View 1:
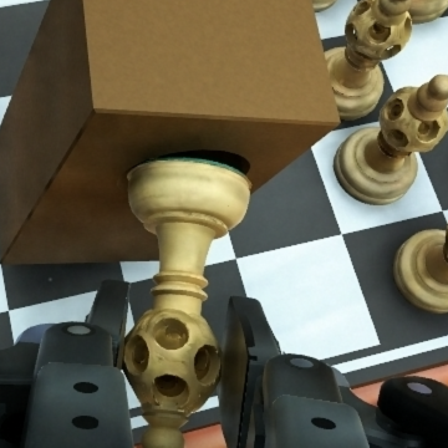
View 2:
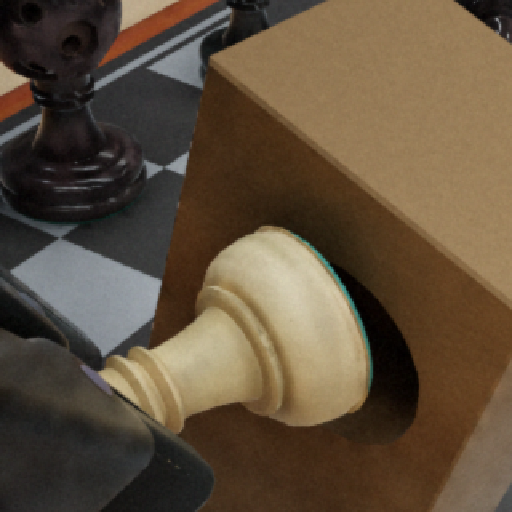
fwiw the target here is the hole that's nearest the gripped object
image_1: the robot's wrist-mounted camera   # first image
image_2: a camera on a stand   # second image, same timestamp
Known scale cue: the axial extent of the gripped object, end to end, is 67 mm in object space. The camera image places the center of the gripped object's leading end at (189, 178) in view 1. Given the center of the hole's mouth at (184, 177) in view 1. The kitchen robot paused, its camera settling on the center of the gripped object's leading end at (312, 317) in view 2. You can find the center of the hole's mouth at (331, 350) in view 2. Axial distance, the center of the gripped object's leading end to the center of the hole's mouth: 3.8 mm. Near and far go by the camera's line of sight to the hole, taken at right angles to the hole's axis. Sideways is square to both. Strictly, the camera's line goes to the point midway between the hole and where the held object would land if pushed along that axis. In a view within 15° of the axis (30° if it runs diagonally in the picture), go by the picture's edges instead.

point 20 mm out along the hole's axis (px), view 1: (195, 255)
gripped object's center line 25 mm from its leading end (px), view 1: (180, 283)
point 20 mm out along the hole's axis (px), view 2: (233, 425)
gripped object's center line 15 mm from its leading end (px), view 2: (221, 363)
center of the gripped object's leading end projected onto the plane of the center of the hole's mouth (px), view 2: (330, 304)
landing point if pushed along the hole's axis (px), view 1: (187, 163)
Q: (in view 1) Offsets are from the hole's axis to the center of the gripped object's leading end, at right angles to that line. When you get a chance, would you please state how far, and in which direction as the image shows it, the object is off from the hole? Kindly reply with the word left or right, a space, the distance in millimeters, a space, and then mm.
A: right 1.3 mm
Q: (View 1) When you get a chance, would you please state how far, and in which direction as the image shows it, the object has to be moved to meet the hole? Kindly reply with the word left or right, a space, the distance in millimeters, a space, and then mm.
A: left 1.3 mm
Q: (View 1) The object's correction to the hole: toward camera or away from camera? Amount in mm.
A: Away from camera, 8.7 mm.
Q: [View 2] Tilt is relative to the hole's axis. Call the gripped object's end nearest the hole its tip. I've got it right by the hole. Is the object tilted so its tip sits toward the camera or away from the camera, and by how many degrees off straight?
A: Tip toward the camera, 9°
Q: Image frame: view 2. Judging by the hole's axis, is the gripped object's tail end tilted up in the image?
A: yes
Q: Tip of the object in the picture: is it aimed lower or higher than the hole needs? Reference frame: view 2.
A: lower
